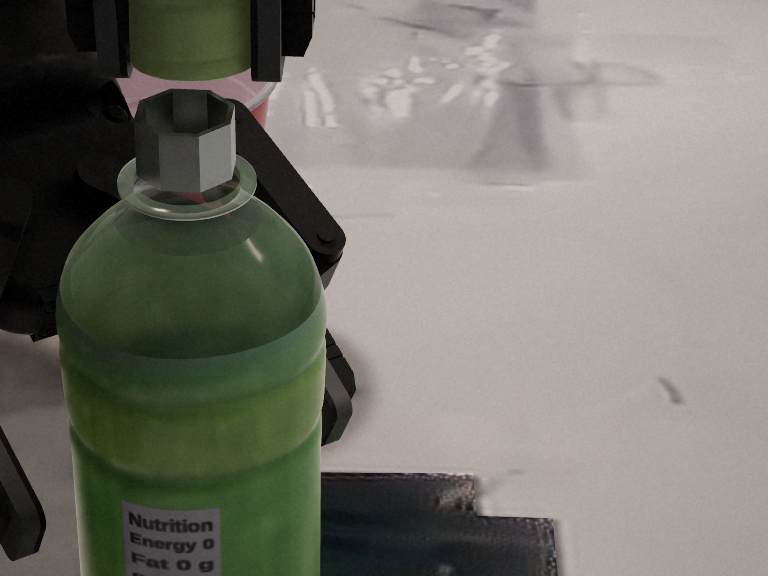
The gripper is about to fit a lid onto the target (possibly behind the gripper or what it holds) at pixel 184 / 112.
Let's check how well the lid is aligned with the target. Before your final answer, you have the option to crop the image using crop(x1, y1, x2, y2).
crop(70, 0, 310, 240)
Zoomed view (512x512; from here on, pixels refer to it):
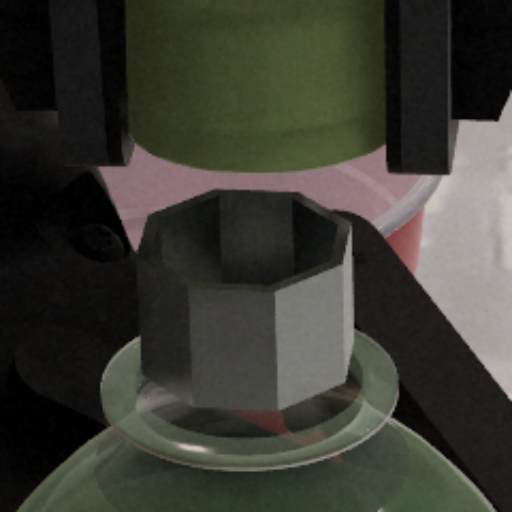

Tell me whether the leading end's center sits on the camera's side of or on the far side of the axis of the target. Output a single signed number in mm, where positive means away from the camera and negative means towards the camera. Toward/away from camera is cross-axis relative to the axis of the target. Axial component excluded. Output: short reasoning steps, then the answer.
Leading end at (263, 123), target at (244, 239)
Gap along the axis ≈ 10.9 mm
Pushed straight on, it lands at (265, 212)
Its miss has a component of 26.0 px away from the camera
Scale that way ≈ 4.45 px/mm
Offset = 26.0 / 4.45 = 5.8 mm
Answer: 5.8

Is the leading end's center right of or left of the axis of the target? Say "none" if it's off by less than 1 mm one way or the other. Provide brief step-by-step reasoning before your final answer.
Leading end at (263, 123), target at (244, 239)
Gap along the axis ≈ 10.9 mm
Pushed straight on, it lands at (265, 212)
Its miss has a component of 22.3 px right
Scale that way ≈ 9.25 px/mm
Offset = 22.3 / 9.25 = 2.4 mm
Answer: right

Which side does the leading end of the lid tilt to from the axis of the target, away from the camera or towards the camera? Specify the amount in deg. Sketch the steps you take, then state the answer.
If it were straight, the lid would be seen about 62° from end-on
It's seen about 69° from end-on
Its top leans 69 - 62 = 7° away from the camera, so its leading end points towards the camera
Answer: 7° towards

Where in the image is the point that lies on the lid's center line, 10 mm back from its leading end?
(261, 35)

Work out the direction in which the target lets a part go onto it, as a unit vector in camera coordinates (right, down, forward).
[-0.02, 0.83, 0.55]

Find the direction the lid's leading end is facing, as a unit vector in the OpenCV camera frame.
[-0.02, 0.89, 0.46]

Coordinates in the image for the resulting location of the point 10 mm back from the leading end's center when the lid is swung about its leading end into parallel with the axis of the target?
(260, 39)

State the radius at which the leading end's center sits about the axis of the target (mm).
6.3
